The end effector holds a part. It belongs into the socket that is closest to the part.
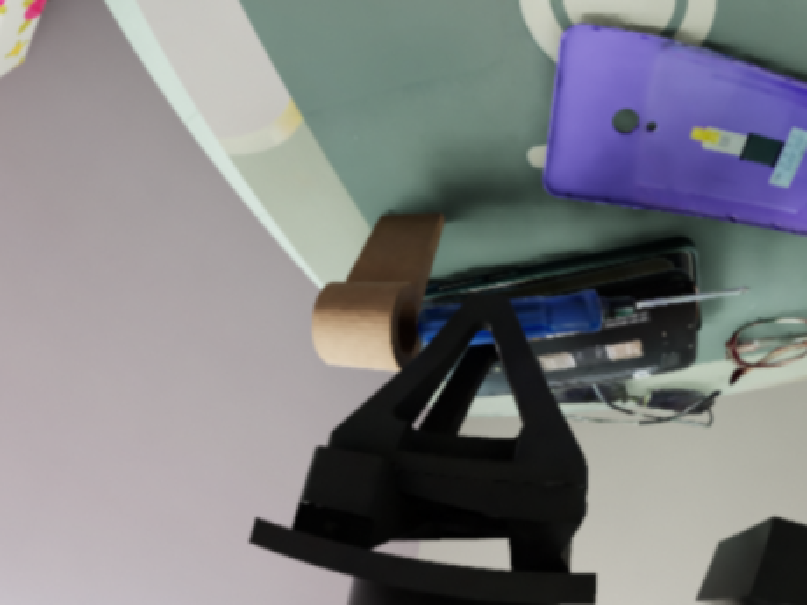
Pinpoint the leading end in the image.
(419, 327)
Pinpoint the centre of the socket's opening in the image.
(408, 327)
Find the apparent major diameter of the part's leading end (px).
37 px
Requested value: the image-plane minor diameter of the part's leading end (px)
9 px
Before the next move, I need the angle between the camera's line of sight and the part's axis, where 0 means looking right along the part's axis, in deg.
75°
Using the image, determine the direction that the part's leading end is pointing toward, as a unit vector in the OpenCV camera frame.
[-0.99, 0.11, 0.07]
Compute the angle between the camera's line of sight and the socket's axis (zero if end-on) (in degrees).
69°
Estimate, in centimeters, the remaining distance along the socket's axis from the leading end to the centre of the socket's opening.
0.27 cm
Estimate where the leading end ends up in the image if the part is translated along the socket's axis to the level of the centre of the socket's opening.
(412, 327)
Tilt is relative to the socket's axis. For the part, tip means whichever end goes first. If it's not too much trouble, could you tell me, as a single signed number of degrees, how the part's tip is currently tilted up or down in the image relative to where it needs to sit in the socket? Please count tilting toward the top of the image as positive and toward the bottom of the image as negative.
-7°
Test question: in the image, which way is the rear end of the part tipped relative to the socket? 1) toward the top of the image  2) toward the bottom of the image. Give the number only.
1
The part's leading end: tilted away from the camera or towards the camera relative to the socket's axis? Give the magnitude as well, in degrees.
Towards, 5°
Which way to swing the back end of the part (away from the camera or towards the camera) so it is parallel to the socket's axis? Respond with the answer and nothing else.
Towards
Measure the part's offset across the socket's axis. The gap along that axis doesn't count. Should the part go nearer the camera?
Yes
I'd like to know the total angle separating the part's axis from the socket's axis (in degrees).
9°
